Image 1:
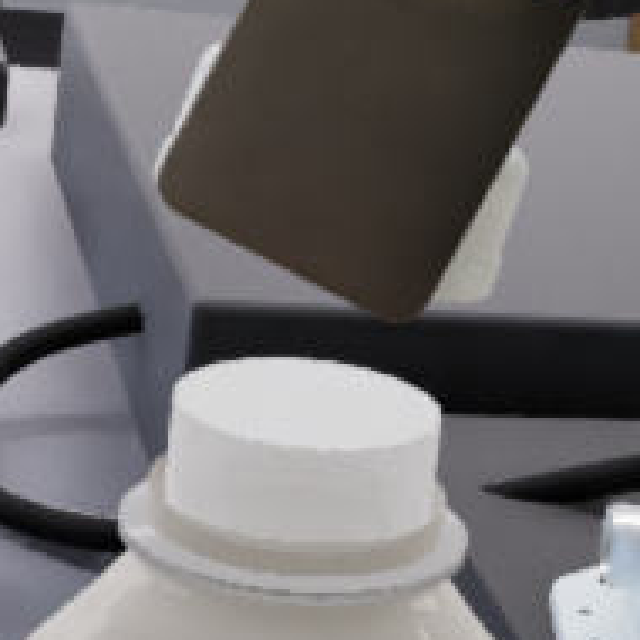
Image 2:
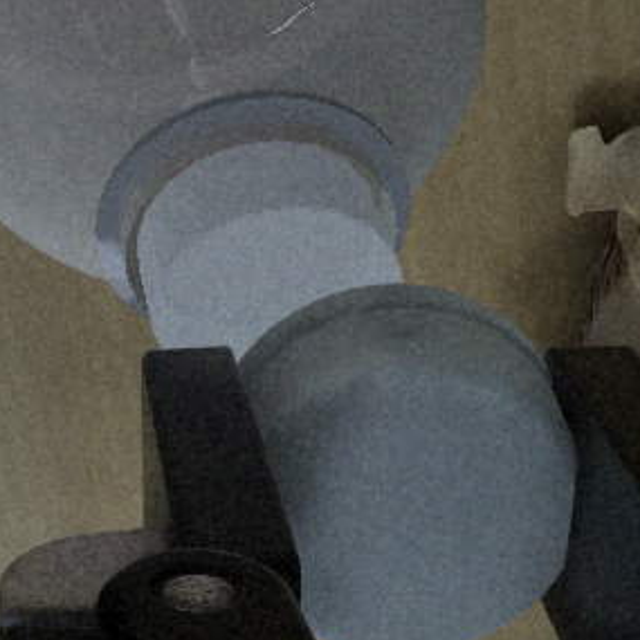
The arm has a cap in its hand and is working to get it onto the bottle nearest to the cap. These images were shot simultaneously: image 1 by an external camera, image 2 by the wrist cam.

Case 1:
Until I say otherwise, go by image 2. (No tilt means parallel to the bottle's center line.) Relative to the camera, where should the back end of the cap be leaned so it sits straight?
Away from the camera
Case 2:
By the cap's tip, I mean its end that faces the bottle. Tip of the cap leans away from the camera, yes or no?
Yes
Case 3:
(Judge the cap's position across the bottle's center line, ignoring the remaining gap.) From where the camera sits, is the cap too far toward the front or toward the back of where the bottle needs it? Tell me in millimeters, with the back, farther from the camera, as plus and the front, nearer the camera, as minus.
+1.7 mm
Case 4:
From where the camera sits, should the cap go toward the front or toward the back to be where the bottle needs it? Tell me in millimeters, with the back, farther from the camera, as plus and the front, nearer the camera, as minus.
-1.7 mm
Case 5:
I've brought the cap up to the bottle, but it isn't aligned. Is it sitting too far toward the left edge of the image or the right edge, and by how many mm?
The right edge, 5.4 mm
